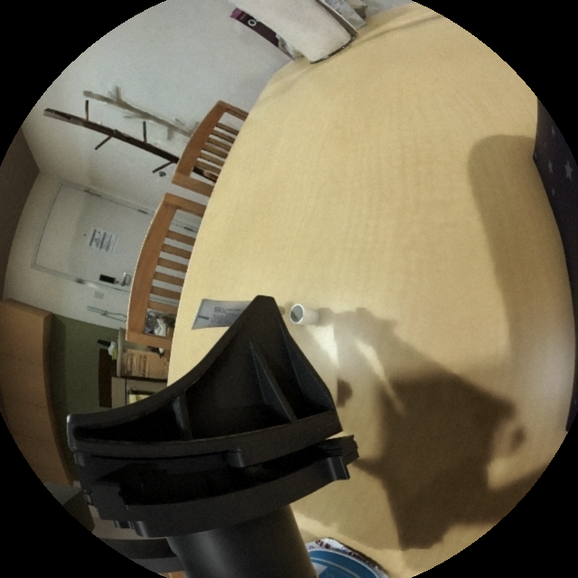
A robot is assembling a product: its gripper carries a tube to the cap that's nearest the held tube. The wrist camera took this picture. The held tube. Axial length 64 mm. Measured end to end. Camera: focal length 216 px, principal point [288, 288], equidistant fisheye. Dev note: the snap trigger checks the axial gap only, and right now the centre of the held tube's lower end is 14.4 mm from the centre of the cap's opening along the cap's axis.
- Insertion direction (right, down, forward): [0.70, 0.23, 0.68]
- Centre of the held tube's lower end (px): [282, 310]
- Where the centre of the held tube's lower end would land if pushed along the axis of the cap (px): [296, 314]
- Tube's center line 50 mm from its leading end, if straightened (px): [219, 295]
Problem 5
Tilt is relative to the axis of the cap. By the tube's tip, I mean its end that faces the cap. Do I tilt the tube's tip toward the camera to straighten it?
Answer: Yes.
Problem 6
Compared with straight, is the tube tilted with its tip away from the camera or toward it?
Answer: It's tilted with its tip away from the camera.
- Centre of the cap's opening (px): [296, 313]
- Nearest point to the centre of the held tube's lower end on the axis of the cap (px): [282, 310]
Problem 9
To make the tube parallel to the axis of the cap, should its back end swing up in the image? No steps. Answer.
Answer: Yes
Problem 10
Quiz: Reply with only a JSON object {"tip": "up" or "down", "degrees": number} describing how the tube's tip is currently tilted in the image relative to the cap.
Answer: {"tip": "up", "degrees": 12}
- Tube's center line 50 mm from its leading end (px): [218, 314]
